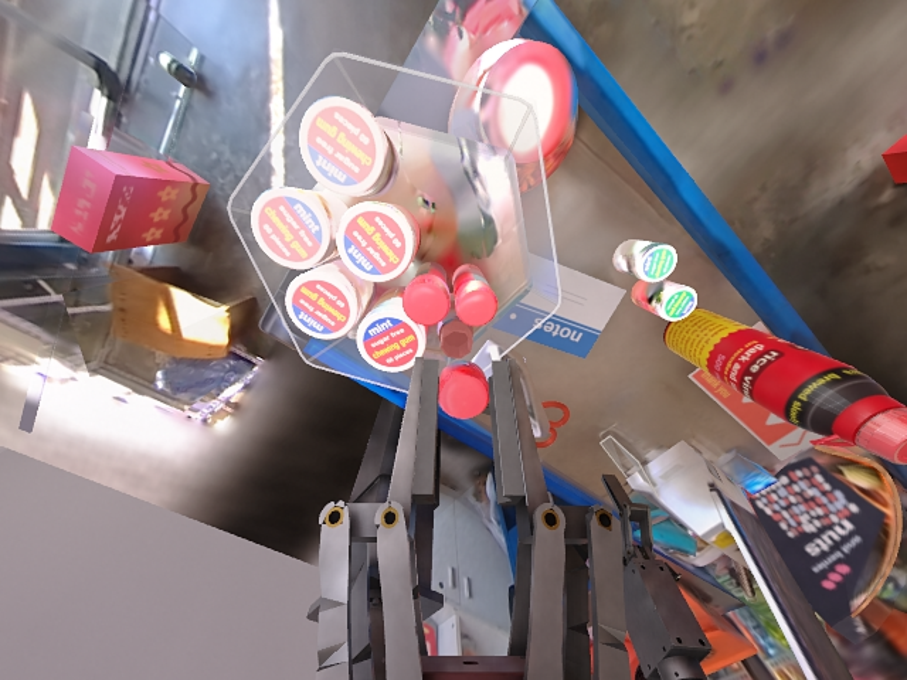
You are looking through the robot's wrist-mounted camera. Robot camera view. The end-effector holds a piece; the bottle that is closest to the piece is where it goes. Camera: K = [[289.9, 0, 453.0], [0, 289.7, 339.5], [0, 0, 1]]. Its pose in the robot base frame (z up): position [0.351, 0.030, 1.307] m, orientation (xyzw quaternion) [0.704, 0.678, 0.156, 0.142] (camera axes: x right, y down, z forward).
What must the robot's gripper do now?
Swing the piece's tail end 10° to the far side, pivoting on its leading end. Shift the piece 1.3 mm left and 7.5 mm to the near side. Then slide it straight on.
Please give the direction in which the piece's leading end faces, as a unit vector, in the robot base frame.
[0.18, 0.01, -0.98]
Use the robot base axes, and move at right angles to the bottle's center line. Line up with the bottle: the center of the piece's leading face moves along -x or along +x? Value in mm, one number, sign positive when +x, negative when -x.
-7.4
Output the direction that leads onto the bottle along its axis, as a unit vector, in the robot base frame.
[0.00, 0.00, -1.00]
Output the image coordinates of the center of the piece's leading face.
(462, 383)
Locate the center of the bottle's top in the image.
(456, 344)
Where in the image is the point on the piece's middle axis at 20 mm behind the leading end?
(463, 397)
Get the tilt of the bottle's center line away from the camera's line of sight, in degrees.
25°
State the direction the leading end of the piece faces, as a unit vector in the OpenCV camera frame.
[-0.01, -0.24, 0.97]
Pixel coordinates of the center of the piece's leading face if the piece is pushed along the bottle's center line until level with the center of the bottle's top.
(459, 353)
